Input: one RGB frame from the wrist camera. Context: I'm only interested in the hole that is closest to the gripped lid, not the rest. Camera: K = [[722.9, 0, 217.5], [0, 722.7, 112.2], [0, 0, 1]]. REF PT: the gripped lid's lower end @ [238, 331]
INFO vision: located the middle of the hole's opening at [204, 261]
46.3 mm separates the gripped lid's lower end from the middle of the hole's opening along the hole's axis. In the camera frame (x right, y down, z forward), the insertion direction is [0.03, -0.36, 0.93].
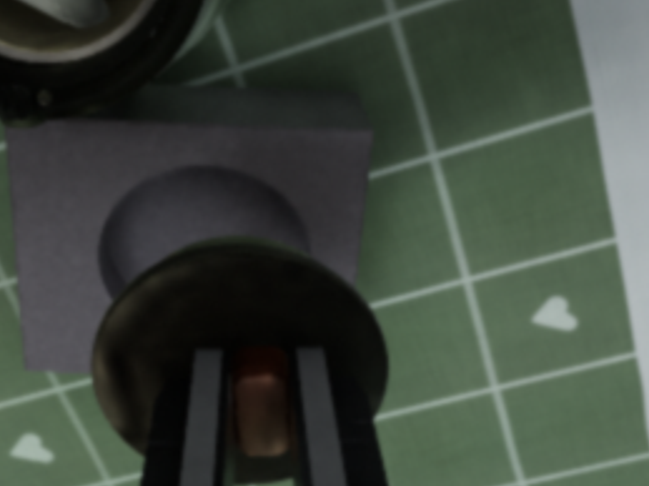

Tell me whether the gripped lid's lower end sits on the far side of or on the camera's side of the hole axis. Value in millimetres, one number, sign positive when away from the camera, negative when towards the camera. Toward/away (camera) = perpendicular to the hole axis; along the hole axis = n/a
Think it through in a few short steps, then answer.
Leading end at [238, 331], hole at [204, 261]
Gap along the axis ≈ 46.3 mm
Pushed straight in, it lands at [239, 223]
Its miss has a component of 39.9 px towards the camera
Scale that way ≈ 3.1 px/mm
Offset = 39.9 / 3.1 = 12.9 mm
Answer: -12.9
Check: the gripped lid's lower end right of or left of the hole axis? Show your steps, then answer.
Leading end at [238, 331], hole at [204, 261]
Gap along the axis ≈ 46.3 mm
Pushed straight in, it lands at [239, 223]
Its miss has a component of 33.0 px right
Scale that way ≈ 3.58 px/mm
Offset = 33.0 / 3.58 = 9.2 mm
Answer: right
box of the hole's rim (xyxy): [98, 165, 310, 348]
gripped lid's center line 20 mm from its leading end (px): [239, 401]
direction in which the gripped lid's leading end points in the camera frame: [0.02, -0.38, 0.92]
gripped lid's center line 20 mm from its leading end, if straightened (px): [238, 399]
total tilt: 1°
